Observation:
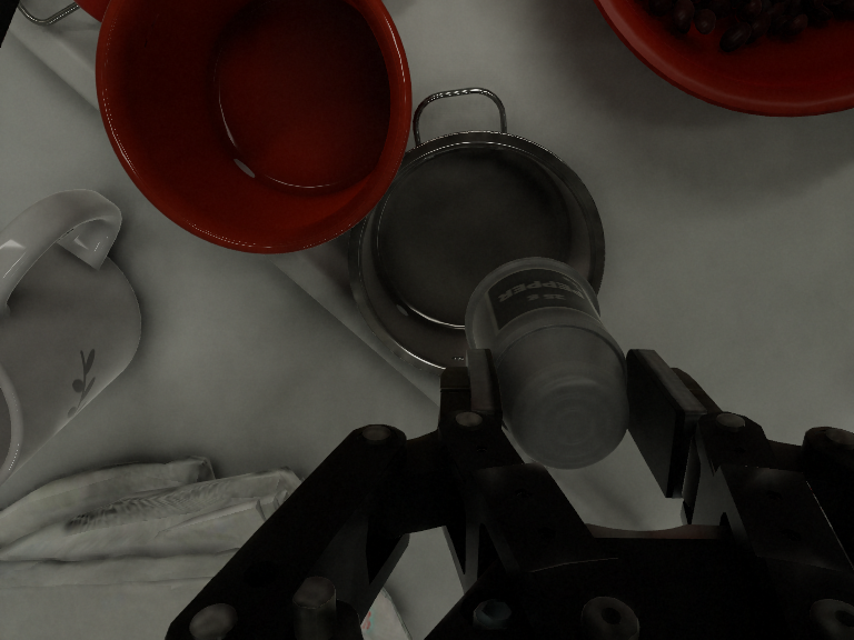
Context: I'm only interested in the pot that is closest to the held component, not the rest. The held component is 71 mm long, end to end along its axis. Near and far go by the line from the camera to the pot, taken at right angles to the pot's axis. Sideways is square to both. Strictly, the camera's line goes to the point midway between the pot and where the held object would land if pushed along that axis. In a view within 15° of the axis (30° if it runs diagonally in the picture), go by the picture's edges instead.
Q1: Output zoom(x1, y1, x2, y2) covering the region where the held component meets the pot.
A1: zoom(220, 30, 750, 560)
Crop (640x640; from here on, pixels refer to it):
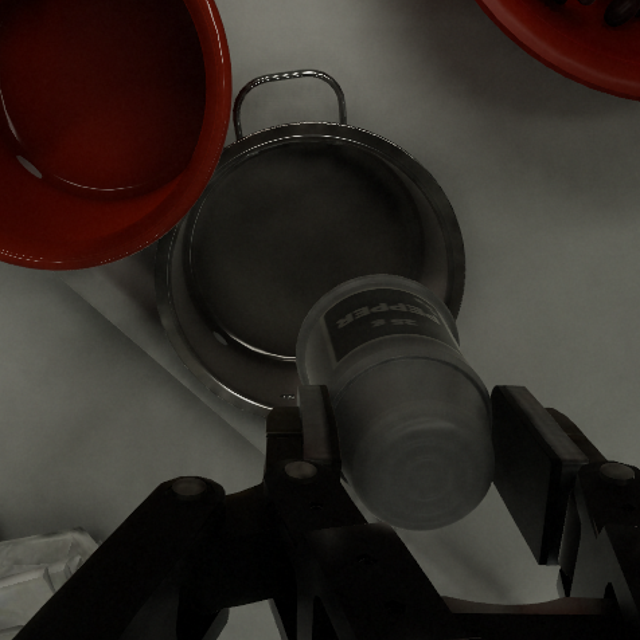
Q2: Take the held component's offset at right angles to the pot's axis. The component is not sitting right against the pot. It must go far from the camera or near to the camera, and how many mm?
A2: Near to the camera, by 18 mm.
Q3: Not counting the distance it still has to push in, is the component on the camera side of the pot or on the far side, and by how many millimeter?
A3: On the far side, 18 mm.
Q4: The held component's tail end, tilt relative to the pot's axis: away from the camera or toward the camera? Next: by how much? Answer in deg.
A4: 0.2° away
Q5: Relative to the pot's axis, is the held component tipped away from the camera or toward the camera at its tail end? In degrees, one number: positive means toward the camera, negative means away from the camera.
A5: -0.2
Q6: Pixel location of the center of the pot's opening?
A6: (309, 283)
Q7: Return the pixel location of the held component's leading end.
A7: (376, 351)
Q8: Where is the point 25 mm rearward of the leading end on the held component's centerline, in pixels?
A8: (389, 385)
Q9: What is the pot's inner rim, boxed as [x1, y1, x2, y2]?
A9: [167, 136, 452, 411]
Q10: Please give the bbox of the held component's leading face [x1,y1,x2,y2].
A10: [295, 273, 457, 423]
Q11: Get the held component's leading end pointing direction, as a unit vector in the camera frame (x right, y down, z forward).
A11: [0.02, -0.36, 0.93]
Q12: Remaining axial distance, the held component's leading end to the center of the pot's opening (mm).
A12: 28 mm
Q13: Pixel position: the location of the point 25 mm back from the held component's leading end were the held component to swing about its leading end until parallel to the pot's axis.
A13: (391, 385)
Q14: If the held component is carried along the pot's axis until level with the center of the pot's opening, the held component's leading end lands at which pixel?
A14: (363, 320)
